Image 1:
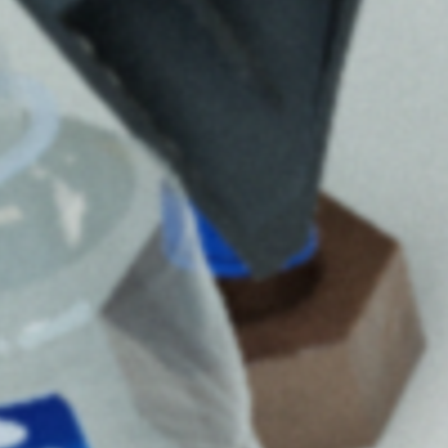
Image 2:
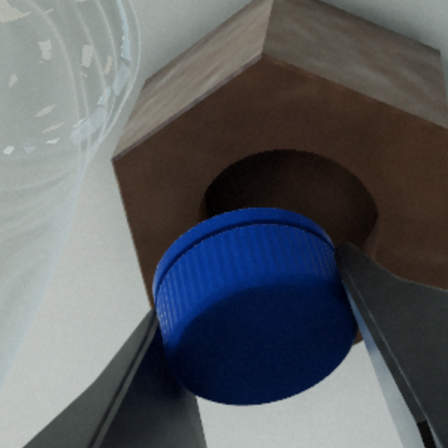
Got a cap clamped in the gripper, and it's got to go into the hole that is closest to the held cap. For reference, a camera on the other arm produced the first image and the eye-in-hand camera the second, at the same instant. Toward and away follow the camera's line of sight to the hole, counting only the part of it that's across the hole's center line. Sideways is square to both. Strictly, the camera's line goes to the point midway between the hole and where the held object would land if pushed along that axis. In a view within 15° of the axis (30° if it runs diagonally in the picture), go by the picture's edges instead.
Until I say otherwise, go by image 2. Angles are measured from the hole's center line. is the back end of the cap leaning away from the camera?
yes
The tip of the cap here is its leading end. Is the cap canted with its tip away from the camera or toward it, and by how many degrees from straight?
Tip toward the camera, 7°
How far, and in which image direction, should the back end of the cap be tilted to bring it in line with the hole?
18° to the left
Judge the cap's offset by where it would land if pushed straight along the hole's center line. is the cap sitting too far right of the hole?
no
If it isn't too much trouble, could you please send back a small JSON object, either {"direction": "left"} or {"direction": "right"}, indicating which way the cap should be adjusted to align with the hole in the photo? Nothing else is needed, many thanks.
{"direction": "right"}
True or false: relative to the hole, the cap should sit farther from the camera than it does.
False
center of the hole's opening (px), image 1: [250, 275]
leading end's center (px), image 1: [240, 247]
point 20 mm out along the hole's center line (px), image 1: [227, 202]
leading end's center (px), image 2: [245, 277]
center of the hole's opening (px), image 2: [288, 229]
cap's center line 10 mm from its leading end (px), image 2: [258, 323]
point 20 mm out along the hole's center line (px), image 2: [279, 302]
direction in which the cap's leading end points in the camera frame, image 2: [-0.19, -0.69, 0.70]
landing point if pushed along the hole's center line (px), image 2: [253, 233]
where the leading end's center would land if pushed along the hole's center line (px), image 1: [255, 292]
